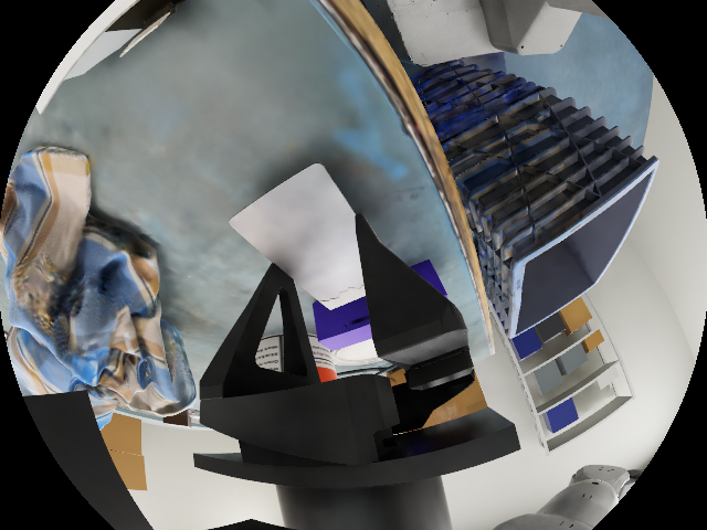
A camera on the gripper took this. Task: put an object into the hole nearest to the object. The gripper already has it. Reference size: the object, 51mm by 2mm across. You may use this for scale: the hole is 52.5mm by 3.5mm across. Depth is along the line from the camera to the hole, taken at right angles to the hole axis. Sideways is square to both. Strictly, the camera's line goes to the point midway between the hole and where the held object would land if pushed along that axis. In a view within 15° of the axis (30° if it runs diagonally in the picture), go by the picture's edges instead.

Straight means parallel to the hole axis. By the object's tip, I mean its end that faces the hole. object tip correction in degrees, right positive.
-7
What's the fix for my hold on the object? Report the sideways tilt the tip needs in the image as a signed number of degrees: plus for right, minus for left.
-7°
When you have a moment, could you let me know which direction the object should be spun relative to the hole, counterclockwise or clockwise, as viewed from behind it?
Counterclockwise
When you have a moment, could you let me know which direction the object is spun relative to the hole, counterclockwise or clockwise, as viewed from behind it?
Clockwise
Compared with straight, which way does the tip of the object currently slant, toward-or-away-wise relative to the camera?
Toward the camera
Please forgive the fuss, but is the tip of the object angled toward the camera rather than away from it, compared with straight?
Yes
